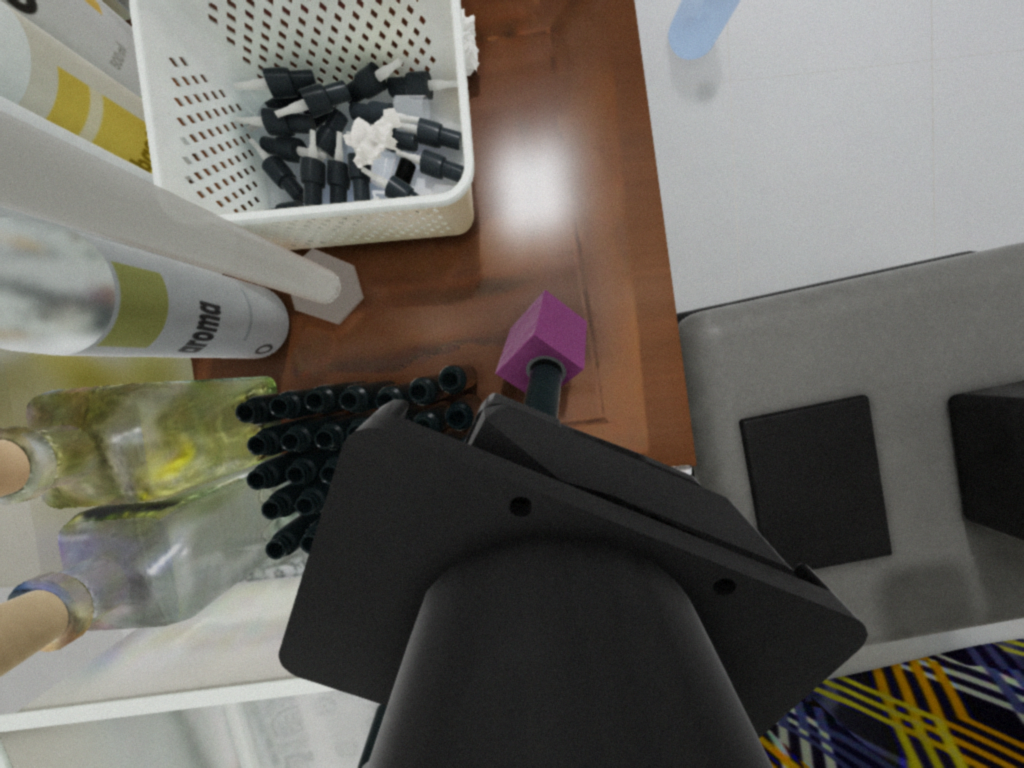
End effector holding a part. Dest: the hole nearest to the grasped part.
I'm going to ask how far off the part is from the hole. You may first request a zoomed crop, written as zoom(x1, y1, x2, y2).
zoom(490, 320, 600, 430)
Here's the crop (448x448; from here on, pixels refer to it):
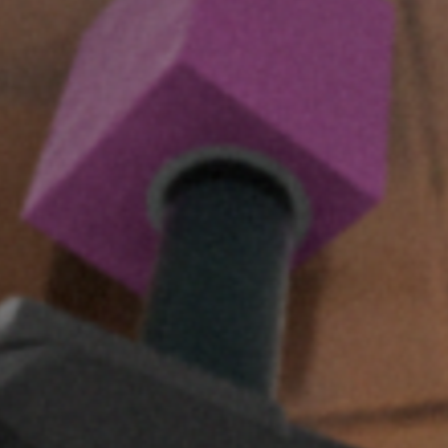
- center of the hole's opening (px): [227, 210]
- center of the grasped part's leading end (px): [226, 231]
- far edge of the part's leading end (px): [218, 281]
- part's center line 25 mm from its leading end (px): [207, 346]
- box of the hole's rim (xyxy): [161, 159, 294, 259]
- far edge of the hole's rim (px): [219, 258]
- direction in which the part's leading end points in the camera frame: [0.18, -0.61, 0.77]
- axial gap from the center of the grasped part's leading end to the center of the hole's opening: 5 mm
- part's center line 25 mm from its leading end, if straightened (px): [204, 358]
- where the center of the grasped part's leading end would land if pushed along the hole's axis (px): [230, 208]

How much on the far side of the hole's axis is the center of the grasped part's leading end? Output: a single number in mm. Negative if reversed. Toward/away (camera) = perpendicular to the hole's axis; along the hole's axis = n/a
-1

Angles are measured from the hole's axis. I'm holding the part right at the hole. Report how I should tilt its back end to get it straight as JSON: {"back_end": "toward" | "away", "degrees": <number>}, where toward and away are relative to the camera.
{"back_end": "away", "degrees": 5}

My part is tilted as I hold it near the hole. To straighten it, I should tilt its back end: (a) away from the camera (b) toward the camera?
a
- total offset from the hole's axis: 1 mm
